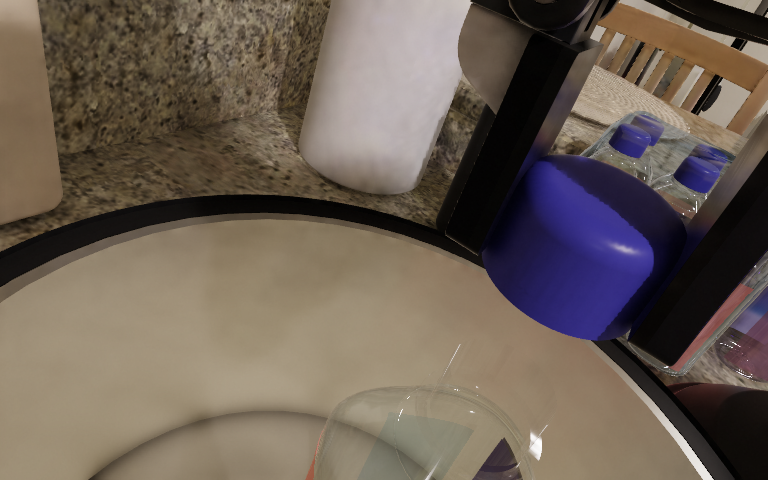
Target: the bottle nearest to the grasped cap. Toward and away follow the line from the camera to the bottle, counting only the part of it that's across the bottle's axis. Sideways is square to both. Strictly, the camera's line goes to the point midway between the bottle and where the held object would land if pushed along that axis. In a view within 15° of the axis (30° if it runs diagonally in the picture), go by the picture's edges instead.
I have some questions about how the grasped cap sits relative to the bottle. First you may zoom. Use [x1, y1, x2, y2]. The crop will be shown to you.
[330, 100, 710, 480]
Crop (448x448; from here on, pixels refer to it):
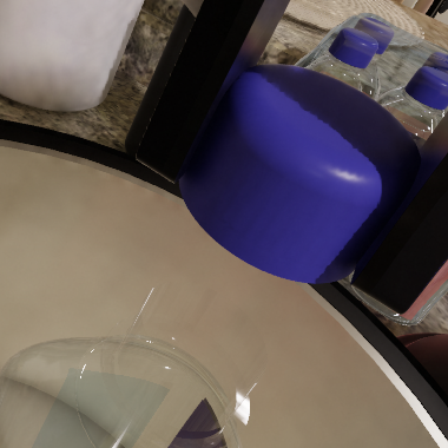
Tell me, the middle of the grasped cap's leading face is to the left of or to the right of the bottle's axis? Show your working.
Bottom at (268, 209), bottle at (204, 331)
Gap along the axis ≈ 30.3 mm
Pushed straight on, it lands at (193, 328)
Its miss has a component of 11.2 px to the left
Scale that way ≈ 5.54 px/mm
Offset = 11.2 / 5.54 = 2.0 mm
Answer: Left
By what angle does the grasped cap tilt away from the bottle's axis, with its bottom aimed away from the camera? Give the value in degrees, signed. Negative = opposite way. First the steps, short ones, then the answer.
If it were straight, the grasped cap would be seen about 61° from end-on
It's seen about 57° from end-on
Its back end leans 61 - 57 = 4° nearer to the camera, so its bottom points further from the camera
Answer: 4
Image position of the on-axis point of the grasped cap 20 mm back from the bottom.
(331, 111)
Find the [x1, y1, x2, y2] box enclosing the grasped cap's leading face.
[178, 147, 359, 285]
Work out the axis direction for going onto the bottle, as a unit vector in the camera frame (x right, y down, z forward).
[-0.29, 0.78, 0.55]
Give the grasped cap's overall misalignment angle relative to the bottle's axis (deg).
5°
